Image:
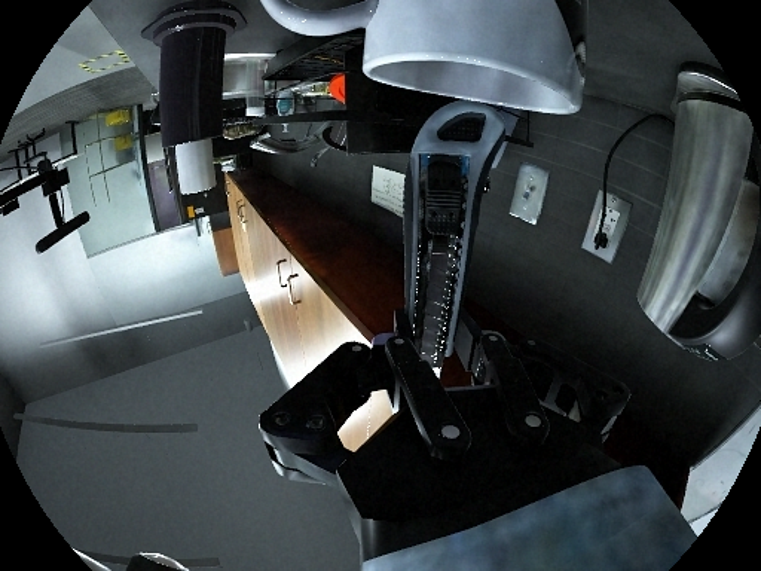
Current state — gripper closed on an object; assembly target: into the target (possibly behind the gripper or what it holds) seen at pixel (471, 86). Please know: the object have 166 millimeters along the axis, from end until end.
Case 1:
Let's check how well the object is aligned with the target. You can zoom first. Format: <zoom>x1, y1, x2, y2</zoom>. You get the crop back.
<zoom>240, 0, 650, 410</zoom>
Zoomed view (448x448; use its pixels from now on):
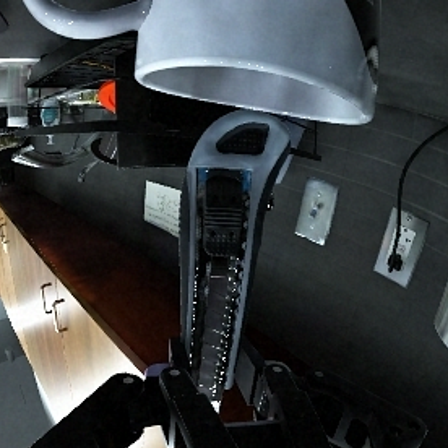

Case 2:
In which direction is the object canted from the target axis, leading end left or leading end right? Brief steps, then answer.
Leading end at [251, 110]
50 mm back along its center line: [244, 225]
If it were straight, that would be at [235, 223]
The difference has a component of 10.1 px right
At about 2.28 px/mm, that's 10.1 / 2.28 = 4.4 mm
Its tail end leans asin(4.4 / 50) = 5° that way, so its leading end points left
=> left

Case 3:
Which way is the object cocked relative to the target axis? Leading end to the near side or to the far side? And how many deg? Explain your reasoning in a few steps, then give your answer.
If it were straight, the object would be seen about 83° from end-on
It's seen about 82° from end-on
Its tail end leans 83 - 82 = 1° to the near side, so its leading end points to the far side
=> far side, 1 degree
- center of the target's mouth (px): [253, 94]
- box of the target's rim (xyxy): [143, 66, 362, 120]
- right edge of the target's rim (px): [356, 120]
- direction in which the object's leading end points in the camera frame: [-0.01, -0.86, -0.51]
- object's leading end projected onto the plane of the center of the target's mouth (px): [252, 98]
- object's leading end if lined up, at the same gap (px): [252, 107]
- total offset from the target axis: 11.4 mm
